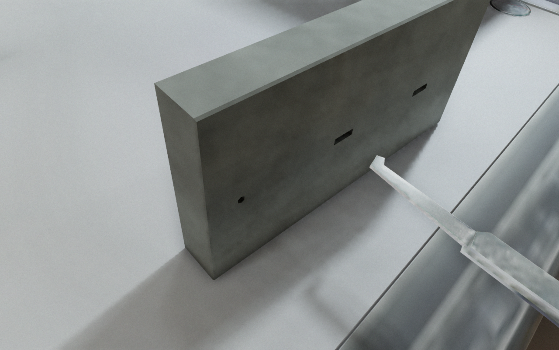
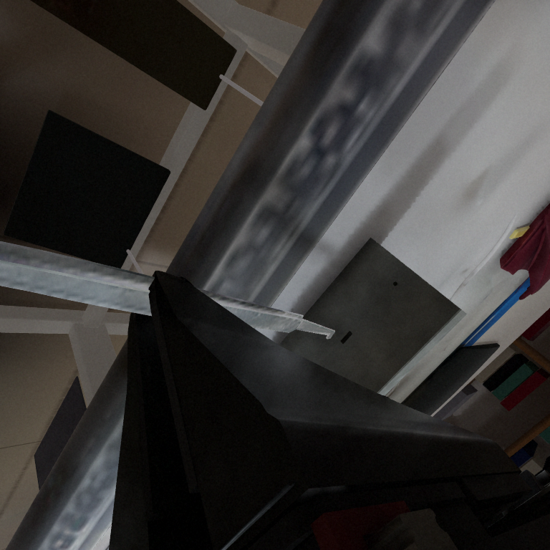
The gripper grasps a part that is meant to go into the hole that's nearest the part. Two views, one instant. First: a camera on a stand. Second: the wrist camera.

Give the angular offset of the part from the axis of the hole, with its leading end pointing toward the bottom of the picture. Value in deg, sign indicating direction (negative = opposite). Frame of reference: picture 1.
-1
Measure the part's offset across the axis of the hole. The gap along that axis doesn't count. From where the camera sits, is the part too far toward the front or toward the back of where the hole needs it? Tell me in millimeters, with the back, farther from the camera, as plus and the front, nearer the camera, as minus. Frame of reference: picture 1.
+3 mm
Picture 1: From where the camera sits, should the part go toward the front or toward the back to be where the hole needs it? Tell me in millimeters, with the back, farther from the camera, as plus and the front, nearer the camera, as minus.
-3 mm
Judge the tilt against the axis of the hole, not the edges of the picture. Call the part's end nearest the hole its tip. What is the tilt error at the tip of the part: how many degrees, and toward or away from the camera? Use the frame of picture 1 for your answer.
3° toward the camera
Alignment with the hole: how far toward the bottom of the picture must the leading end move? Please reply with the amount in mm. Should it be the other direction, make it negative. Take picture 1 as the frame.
-1
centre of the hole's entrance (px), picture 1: [343, 136]
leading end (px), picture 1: [372, 159]
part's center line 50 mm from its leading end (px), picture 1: [524, 271]
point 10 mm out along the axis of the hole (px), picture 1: [368, 154]
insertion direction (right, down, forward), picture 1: [-0.66, -0.57, 0.49]
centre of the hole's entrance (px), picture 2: [346, 337]
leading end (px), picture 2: [332, 334]
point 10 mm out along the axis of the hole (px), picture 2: [338, 335]
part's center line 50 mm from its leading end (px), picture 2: [275, 323]
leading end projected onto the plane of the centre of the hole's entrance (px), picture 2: [341, 336]
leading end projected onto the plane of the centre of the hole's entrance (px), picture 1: [345, 140]
